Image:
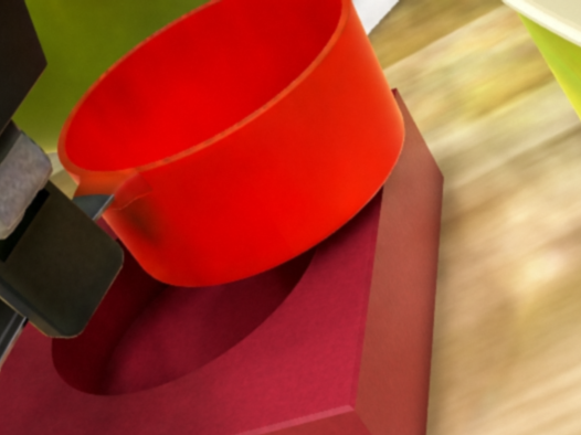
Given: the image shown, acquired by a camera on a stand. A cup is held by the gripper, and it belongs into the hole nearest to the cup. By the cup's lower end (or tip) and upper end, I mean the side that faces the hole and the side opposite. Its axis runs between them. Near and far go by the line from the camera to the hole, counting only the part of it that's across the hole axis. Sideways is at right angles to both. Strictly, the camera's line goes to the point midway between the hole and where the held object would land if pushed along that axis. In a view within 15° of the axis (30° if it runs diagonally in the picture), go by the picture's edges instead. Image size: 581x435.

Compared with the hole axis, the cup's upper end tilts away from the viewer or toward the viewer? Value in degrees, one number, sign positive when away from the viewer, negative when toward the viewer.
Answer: 1
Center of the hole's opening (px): (183, 275)
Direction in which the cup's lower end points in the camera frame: [0.44, 0.71, 0.55]
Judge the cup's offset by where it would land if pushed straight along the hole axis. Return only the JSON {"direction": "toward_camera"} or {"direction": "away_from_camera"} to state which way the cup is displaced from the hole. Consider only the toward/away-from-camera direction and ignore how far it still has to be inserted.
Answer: {"direction": "away_from_camera"}
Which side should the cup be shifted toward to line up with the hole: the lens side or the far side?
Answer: the lens side
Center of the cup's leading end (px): (269, 188)
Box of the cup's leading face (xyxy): [141, 97, 407, 290]
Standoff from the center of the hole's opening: 2.5 mm
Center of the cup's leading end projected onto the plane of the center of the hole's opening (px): (274, 196)
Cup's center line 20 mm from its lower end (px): (229, 120)
